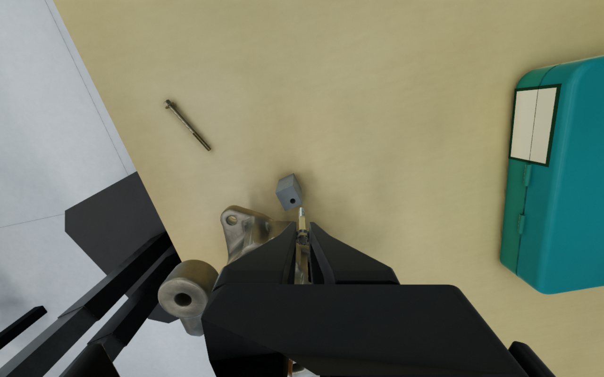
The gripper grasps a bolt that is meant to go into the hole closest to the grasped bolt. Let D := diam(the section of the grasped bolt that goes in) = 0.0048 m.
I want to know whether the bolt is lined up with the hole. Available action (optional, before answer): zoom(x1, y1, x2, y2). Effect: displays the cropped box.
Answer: zoom(250, 170, 350, 270)
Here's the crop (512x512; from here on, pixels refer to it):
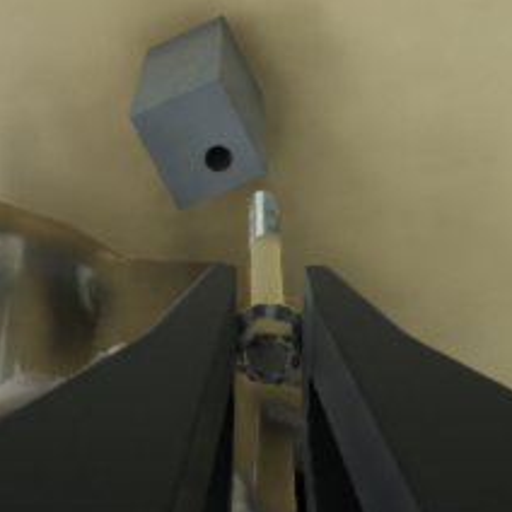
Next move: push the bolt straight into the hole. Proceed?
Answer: Not yet. Swing the bolt's tail end 7° farther from the camera, pivoting on its leading end. Move the bolt 0.85 cm left and 0.27 cm farther from the camera. Then guide it straight in.
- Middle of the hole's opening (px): [218, 158]
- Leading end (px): [263, 202]
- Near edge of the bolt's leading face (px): [264, 189]
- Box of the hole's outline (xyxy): [204, 145, 232, 171]
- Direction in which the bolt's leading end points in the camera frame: [-0.01, -0.21, 0.98]
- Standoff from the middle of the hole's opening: 2.71 cm
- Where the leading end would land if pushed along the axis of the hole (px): [261, 146]
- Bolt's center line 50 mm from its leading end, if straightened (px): [269, 353]
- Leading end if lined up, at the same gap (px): [215, 215]
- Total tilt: 7°
